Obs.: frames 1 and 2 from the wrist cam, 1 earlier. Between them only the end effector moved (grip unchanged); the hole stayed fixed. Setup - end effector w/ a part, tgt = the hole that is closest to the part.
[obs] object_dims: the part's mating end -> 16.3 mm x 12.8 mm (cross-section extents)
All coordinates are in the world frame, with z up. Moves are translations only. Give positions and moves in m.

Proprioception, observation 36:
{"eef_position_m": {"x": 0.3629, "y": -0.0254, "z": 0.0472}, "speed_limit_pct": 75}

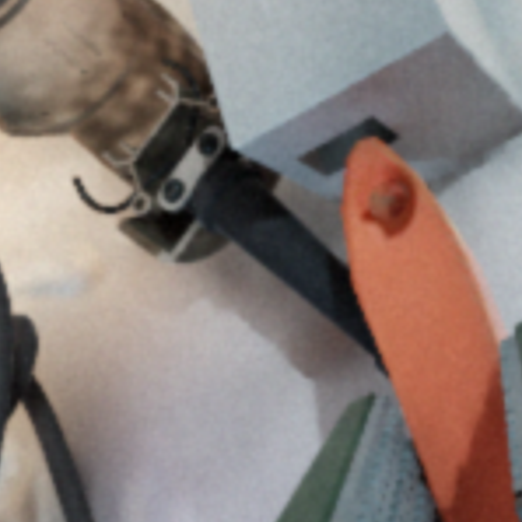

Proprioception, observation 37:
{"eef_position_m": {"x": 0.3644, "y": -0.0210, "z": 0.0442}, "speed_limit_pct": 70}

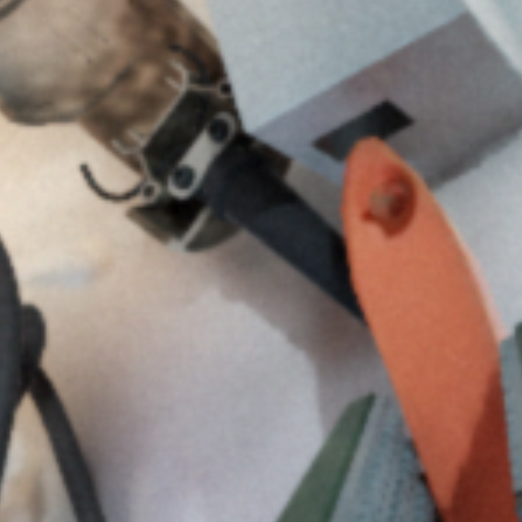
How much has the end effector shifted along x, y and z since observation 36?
{"x": 0.0015, "y": 0.0044, "z": -0.0030}
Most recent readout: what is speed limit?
70%
